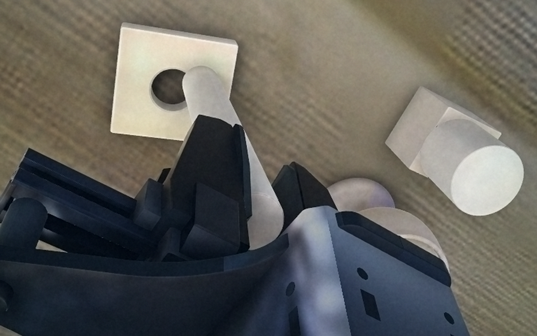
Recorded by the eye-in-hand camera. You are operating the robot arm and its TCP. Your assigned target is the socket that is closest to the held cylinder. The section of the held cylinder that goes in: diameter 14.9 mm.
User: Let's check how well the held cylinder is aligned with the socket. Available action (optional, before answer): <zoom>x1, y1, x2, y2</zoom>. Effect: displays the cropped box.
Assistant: <zoom>100, 10, 250, 160</zoom>
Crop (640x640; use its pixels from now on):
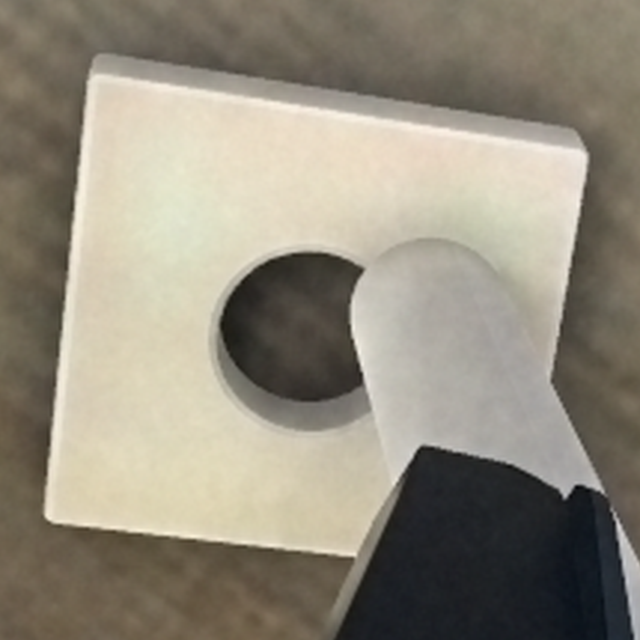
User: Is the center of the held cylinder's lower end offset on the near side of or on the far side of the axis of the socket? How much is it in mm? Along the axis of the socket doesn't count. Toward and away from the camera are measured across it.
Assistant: Near side, 1.3 mm
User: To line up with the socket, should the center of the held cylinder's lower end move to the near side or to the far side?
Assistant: Far side
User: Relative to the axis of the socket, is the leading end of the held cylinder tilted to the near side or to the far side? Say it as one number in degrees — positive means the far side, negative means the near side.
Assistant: 1
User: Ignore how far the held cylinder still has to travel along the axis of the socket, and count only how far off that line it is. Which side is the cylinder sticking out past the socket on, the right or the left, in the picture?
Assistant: right
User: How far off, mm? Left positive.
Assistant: -11.3 mm
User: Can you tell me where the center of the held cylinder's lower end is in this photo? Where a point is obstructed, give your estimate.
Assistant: (430, 314)
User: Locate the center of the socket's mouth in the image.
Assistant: (311, 343)
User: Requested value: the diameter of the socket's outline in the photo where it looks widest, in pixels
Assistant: 187 px
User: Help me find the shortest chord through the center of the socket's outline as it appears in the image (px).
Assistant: 177 px
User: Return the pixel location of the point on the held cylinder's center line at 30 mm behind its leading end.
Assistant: (459, 411)
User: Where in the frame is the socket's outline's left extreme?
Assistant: (217, 357)
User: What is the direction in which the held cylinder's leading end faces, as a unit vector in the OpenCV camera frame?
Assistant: [-0.18, -0.39, 0.90]
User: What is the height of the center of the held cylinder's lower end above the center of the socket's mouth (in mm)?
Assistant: 1.0 mm
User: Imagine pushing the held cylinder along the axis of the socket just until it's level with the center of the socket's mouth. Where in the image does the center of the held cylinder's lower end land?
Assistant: (429, 312)
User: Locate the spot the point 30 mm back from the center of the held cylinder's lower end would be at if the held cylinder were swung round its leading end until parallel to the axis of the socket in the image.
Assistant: (454, 416)
